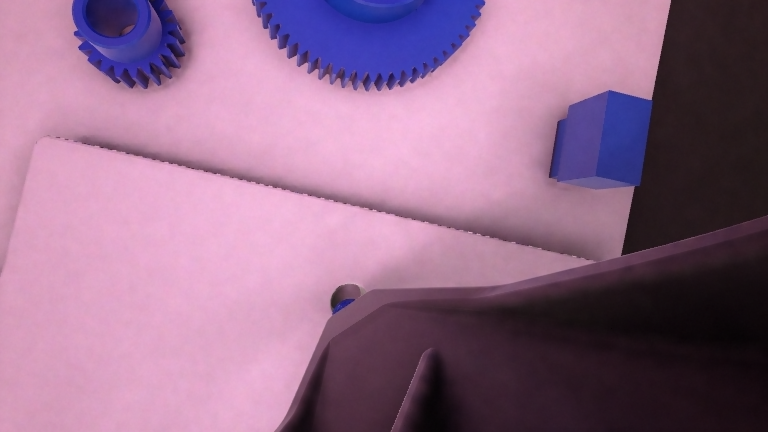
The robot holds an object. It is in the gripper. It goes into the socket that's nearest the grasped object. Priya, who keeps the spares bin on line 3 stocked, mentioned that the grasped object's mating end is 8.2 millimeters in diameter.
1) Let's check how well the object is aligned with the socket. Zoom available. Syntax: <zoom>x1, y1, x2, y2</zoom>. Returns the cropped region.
<zoom>300, 260, 400, 360</zoom>
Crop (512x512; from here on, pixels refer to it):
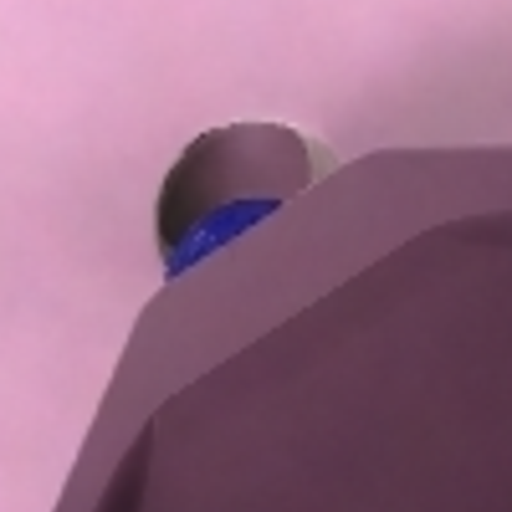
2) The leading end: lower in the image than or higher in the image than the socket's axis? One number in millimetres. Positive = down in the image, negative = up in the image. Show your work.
Leading end at (252, 284), socket at (255, 218)
Gap along the axis ≈ 7.3 mm
Pushed straight in, it lands at (234, 255)
Its miss has a component of 36.7 px down in the image
Scale that way ≈ 21.45 px/mm
Offset = 36.7 / 21.45 = 1.7 mm
Answer: 1.7
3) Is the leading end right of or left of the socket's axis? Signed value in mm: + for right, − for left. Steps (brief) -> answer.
Leading end at (252, 284), socket at (255, 218)
Gap along the axis ≈ 7.3 mm
Pushed straight in, it lands at (234, 255)
Its miss has a component of 21.2 px left
Scale that way ≈ 21.34 px/mm
Offset = 21.2 / 21.34 = 1.0 mm
Answer: -1.0
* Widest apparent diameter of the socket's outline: 197 px
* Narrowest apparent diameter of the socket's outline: 189 px
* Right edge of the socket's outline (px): (351, 215)
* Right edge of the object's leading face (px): (344, 279)
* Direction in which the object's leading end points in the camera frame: [-0.24, -0.14, 0.96]
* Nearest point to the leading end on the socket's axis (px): (275, 244)
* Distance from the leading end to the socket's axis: 2.0 mm
